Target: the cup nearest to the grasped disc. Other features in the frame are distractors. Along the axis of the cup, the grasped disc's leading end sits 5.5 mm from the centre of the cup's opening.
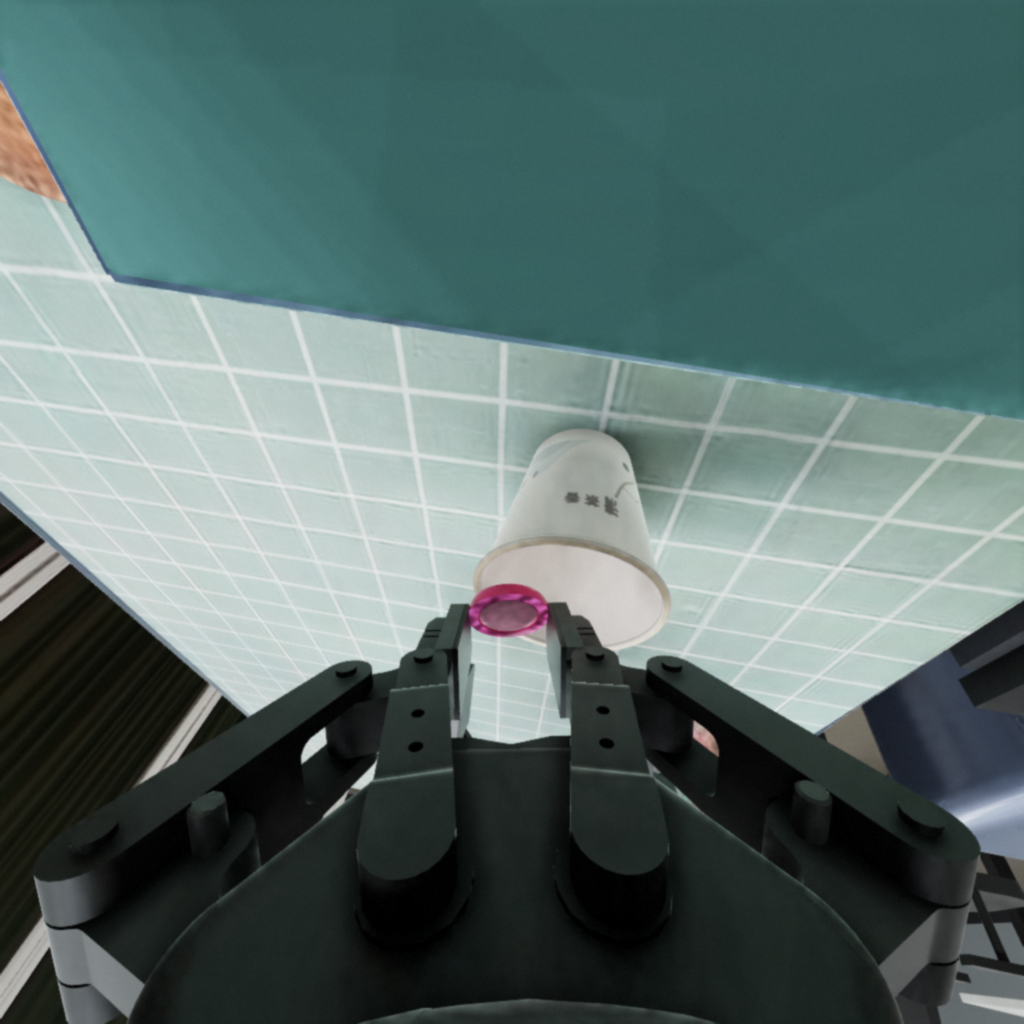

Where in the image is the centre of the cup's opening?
[568, 603]
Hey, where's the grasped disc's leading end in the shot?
[508, 603]
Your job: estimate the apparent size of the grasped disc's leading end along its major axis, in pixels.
76
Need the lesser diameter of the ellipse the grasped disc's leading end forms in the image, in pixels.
42
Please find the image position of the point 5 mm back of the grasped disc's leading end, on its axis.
[508, 614]
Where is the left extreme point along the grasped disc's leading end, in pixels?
[470, 602]
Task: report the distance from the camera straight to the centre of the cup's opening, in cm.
16.3 cm
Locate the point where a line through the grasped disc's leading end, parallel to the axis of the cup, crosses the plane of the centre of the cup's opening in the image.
[511, 590]
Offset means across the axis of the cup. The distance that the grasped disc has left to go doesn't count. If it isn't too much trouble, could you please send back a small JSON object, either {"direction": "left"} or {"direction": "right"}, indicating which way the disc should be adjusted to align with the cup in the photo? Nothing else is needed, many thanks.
{"direction": "right"}
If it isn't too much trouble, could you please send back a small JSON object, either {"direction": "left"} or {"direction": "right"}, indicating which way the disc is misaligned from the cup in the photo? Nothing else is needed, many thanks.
{"direction": "left"}
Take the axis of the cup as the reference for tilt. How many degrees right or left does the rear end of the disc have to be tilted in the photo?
11.4° left.
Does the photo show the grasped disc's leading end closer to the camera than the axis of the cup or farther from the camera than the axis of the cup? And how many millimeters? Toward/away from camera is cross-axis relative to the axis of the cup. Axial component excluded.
1.9 mm closer
